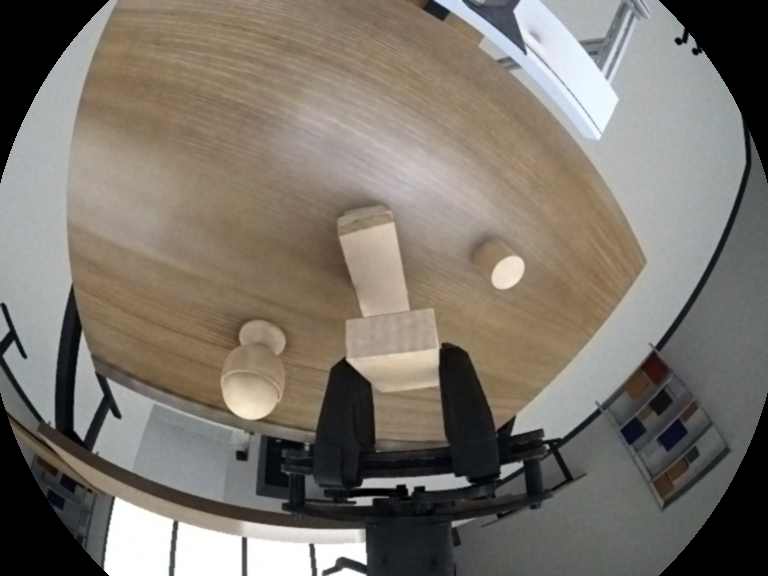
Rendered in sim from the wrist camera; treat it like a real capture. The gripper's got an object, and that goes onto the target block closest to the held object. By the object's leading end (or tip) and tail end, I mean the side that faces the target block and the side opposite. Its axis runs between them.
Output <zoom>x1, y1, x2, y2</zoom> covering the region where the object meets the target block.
<zoom>210, 130, 560, 480</zoom>
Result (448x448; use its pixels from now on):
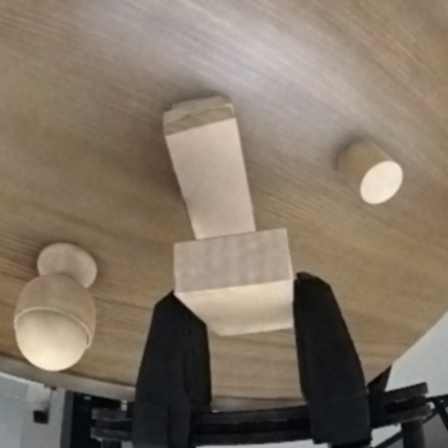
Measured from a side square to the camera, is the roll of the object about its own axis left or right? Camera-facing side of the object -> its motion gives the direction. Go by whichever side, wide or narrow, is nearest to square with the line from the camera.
left
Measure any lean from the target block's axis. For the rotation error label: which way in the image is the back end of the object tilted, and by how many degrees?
Left, 11°
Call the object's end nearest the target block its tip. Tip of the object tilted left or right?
Right
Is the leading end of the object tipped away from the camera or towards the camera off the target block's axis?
towards
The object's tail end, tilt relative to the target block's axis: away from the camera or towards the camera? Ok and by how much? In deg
away, 23°
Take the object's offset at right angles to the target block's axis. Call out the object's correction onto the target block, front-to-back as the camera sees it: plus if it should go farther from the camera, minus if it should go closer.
-5.1 mm
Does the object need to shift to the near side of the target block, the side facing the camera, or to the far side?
near
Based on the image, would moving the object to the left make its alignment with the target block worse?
No
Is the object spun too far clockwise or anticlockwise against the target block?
anticlockwise
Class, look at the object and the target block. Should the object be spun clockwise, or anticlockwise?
clockwise
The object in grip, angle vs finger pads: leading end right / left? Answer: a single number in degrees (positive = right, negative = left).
-1
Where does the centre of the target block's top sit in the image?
(214, 188)
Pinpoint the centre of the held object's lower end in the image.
(243, 273)
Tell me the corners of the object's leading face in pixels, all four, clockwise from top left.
(172, 242), (285, 226), (288, 293), (217, 302)
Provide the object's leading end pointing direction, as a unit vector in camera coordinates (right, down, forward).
[-0.06, -0.84, 0.53]
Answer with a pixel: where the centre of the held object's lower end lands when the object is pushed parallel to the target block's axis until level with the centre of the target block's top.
(220, 197)
